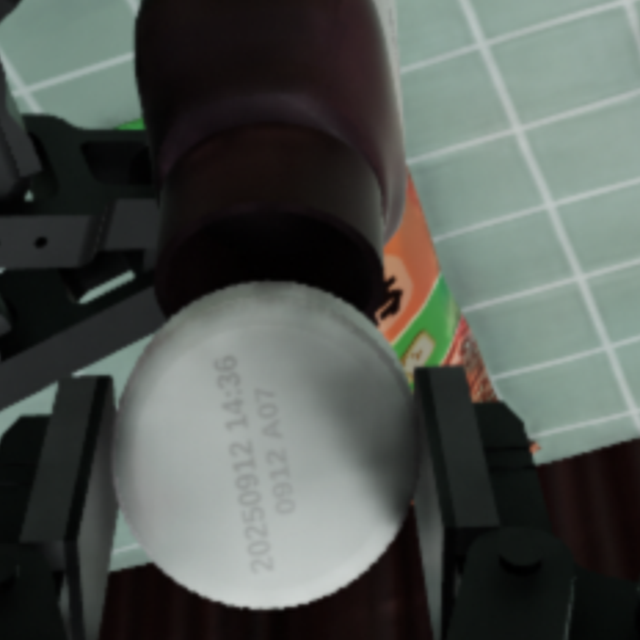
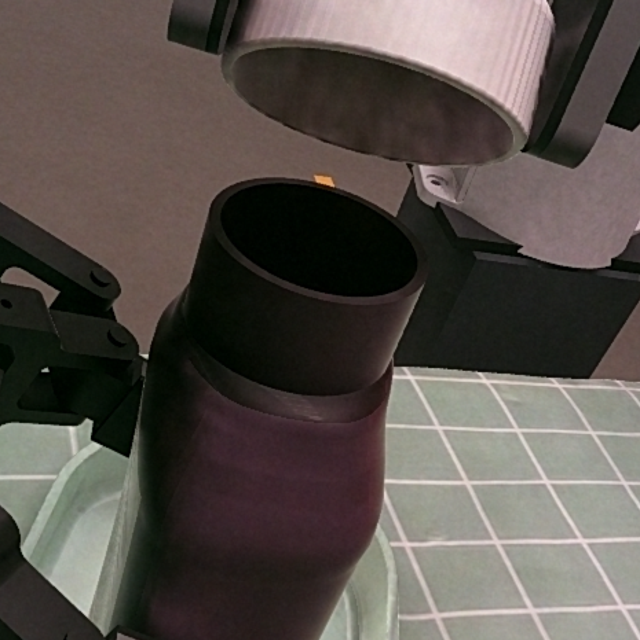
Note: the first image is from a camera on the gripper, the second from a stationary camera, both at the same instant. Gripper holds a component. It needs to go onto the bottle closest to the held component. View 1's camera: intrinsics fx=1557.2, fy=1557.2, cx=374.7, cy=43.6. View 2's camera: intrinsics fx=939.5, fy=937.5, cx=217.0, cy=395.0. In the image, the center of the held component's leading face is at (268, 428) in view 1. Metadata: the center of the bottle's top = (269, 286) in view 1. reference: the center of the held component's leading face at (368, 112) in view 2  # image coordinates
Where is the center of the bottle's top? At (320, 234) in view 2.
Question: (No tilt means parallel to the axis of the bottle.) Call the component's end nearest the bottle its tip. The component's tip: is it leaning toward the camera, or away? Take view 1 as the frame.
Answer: away
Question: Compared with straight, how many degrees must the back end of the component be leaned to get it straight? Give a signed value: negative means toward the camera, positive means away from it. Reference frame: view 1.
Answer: +39°
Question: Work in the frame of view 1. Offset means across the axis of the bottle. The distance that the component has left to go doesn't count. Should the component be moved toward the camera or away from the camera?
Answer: toward the camera
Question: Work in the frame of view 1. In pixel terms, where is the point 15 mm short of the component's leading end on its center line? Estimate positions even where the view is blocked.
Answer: (266, 454)
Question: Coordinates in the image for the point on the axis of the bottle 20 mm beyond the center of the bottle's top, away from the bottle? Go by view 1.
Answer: (267, 391)
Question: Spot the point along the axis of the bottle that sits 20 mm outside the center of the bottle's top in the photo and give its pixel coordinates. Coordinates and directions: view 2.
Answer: (363, 113)
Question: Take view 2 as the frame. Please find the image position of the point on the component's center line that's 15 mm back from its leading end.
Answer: (400, 4)
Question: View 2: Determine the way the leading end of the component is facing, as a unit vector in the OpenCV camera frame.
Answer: [-0.28, 0.96, 0.02]
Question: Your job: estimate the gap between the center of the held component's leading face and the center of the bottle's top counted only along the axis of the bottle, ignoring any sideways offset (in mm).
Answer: 22 mm
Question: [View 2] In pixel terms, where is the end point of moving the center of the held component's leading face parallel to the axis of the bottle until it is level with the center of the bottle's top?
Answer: (318, 251)
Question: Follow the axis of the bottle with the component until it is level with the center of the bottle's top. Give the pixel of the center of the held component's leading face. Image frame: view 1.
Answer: (271, 309)
